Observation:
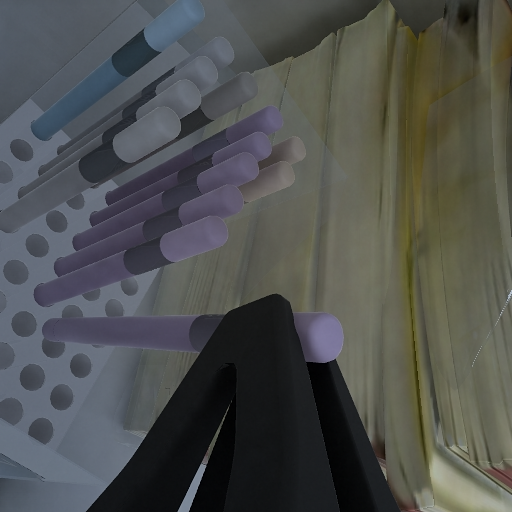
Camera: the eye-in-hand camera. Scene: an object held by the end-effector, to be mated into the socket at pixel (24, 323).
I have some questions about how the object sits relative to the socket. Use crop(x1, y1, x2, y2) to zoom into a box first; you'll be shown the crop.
crop(0, 250, 140, 390)
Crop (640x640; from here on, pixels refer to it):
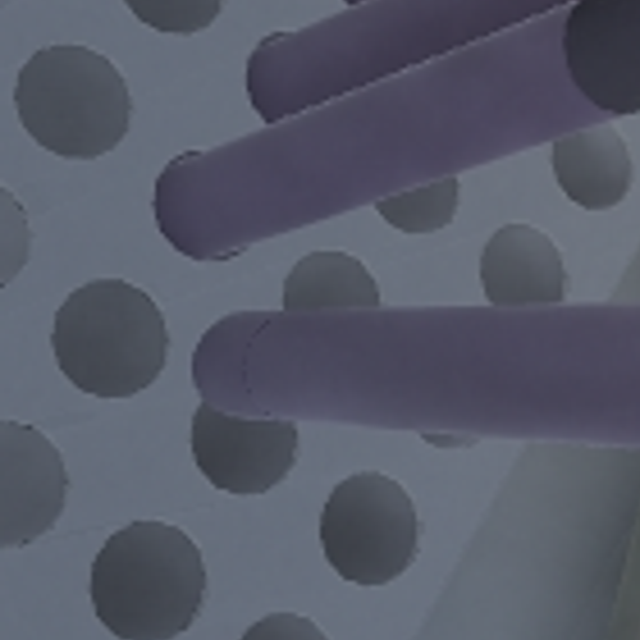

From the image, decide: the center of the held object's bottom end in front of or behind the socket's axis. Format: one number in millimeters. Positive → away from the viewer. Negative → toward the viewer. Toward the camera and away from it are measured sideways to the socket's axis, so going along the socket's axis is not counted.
7.6

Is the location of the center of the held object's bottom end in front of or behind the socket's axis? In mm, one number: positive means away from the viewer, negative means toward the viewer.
7.6

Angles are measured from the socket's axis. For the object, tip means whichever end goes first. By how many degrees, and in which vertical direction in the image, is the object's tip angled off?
6° up

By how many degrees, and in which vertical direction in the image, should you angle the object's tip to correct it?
6° down

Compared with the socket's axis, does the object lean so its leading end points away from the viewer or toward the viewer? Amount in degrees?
away, 10°

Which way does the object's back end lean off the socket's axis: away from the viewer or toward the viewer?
toward
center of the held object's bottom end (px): (239, 364)
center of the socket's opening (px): (113, 337)
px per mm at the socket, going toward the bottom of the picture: 12.6
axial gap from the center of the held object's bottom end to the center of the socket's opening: 3.3 mm
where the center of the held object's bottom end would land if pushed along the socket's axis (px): (219, 369)
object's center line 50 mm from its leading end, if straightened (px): (605, 261)
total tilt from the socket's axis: 12°
